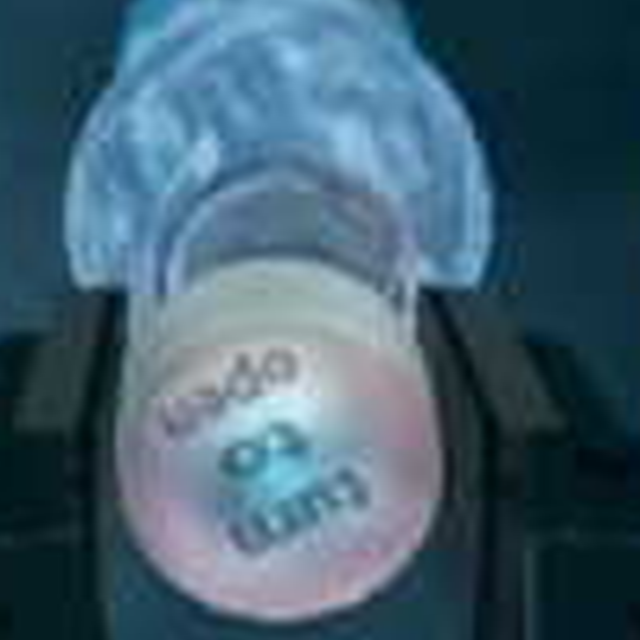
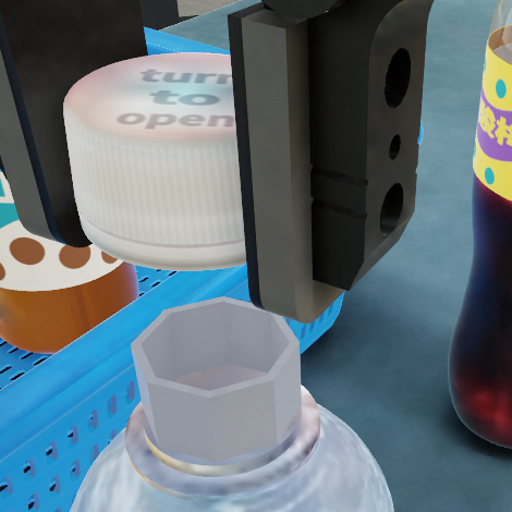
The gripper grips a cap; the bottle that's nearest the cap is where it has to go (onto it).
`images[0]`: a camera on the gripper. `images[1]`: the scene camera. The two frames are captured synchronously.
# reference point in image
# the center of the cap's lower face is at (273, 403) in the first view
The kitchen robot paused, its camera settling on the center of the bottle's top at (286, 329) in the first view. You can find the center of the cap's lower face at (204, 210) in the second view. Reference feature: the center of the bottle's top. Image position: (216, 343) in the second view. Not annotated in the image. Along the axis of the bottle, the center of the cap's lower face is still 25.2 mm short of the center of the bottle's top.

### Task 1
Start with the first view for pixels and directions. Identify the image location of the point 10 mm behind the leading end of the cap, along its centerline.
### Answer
(277, 446)
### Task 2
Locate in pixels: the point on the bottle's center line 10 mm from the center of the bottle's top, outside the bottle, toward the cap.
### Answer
(289, 362)
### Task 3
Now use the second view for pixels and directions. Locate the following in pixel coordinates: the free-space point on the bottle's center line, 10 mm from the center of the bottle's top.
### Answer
(210, 291)
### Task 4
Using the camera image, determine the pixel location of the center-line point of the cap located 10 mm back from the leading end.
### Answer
(195, 141)
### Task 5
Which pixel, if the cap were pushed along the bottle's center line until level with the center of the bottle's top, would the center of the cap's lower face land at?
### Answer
(220, 353)
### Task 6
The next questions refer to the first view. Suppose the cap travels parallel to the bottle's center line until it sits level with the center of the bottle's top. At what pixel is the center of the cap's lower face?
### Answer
(269, 313)
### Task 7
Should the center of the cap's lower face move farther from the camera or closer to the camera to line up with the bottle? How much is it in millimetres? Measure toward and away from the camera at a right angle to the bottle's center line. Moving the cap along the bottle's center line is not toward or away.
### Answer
2.0 mm farther
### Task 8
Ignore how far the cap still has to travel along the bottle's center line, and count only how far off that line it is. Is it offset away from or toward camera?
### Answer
Toward
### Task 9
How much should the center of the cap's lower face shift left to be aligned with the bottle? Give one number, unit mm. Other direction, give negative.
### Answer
-1.9
